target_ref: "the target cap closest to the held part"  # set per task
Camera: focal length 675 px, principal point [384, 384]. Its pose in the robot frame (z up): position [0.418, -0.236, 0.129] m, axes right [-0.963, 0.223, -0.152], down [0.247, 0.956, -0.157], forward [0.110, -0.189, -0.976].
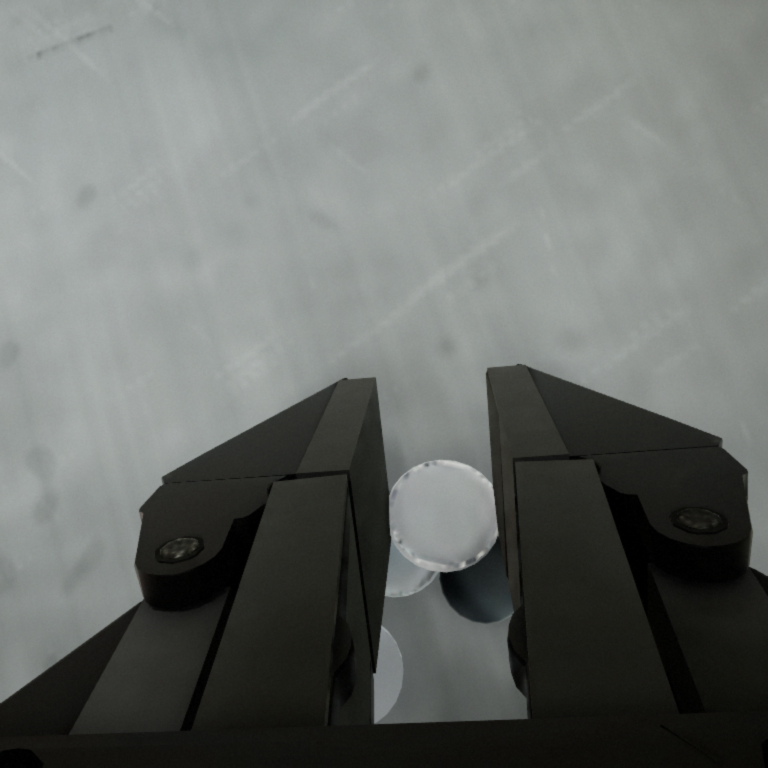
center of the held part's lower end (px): [443, 516]
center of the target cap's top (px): [393, 543]
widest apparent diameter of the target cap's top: 108 px
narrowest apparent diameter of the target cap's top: 103 px
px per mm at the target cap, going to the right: 5.4
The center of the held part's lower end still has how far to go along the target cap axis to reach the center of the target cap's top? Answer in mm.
Hard to tell when looking along the axis: roughly 2 to 16 mm. A side view would help.
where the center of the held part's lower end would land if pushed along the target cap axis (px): [446, 514]
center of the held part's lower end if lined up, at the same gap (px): [385, 547]
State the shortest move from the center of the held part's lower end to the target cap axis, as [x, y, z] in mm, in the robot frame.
[10.8, 2.9, 0.0]
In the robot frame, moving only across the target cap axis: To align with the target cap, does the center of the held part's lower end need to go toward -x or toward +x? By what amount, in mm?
+x, 10.8 mm
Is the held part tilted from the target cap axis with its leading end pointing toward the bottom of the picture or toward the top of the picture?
down
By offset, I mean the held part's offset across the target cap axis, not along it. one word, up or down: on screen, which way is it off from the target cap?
up
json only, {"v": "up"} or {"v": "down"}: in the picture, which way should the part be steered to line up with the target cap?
{"v": "down"}
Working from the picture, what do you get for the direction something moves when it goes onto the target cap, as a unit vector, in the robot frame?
[0.00, 0.00, -1.00]
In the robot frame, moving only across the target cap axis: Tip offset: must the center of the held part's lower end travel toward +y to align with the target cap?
yes
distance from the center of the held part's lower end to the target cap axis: 11.2 mm
